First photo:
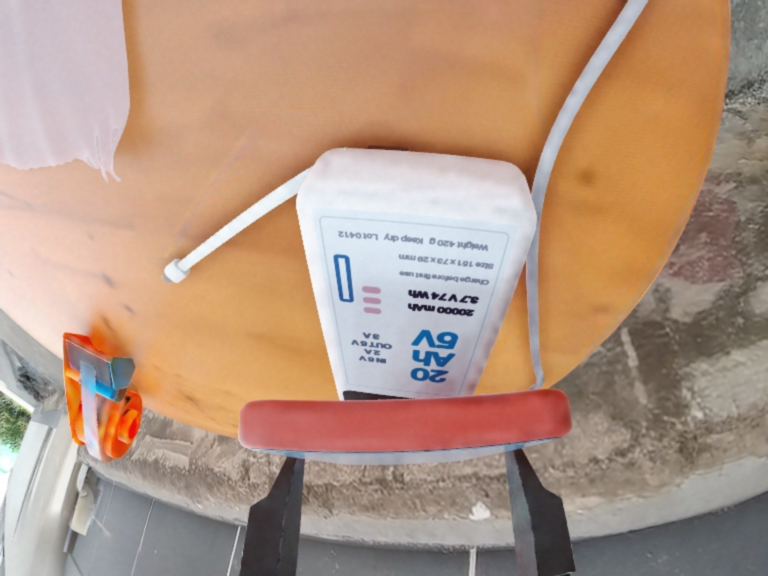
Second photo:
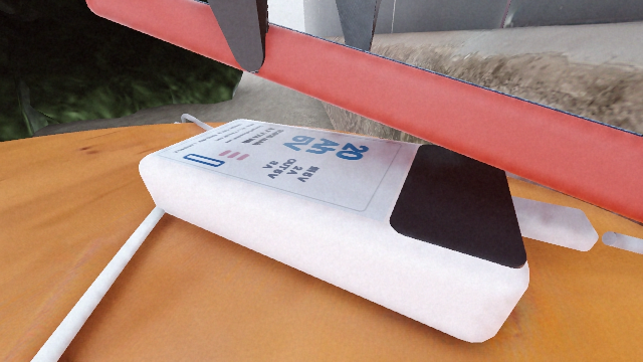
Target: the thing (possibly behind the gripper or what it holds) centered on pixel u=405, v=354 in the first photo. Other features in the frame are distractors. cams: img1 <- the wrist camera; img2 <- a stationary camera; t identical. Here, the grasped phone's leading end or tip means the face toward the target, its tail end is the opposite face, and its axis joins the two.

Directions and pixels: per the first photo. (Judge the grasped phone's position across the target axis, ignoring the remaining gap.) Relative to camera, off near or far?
Far
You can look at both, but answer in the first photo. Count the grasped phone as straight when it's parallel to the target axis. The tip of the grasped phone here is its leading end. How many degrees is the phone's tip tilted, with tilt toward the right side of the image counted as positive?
-9°
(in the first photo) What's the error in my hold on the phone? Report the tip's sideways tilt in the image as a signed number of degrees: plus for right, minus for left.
-9°
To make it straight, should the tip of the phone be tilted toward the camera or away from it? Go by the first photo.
The tip should be tilted 15° away from the camera.
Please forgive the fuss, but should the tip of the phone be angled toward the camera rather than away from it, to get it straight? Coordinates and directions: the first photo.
No
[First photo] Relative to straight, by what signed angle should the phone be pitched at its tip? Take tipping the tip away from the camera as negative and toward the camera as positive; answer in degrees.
-15°
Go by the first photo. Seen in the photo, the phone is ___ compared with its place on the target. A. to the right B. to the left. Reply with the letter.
A
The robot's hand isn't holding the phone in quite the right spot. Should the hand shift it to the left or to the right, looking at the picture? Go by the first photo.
It should shift it to the left.
